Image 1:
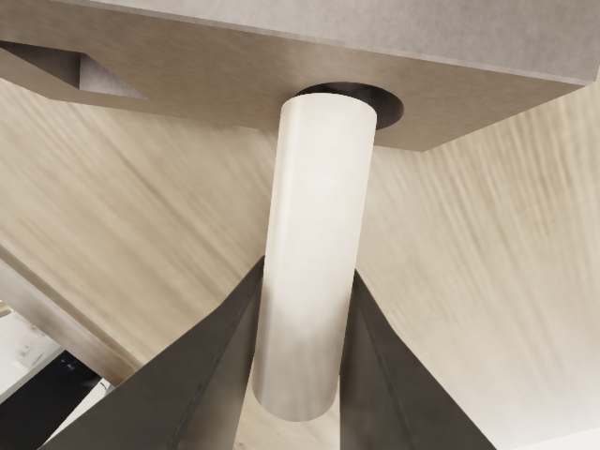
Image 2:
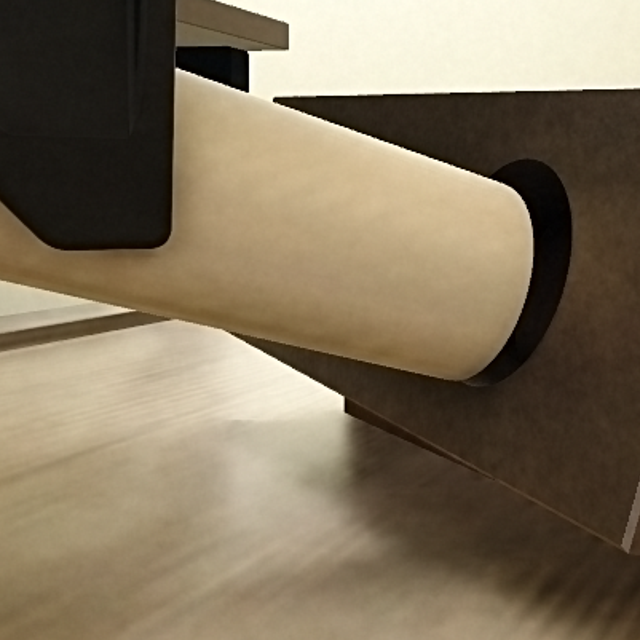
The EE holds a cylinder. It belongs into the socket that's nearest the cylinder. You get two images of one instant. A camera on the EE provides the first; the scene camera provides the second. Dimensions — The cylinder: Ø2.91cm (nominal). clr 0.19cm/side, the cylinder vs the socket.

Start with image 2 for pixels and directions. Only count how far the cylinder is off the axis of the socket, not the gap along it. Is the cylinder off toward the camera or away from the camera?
away from the camera
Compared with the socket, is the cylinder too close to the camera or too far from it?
Too far
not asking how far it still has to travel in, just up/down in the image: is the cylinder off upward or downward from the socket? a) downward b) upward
a
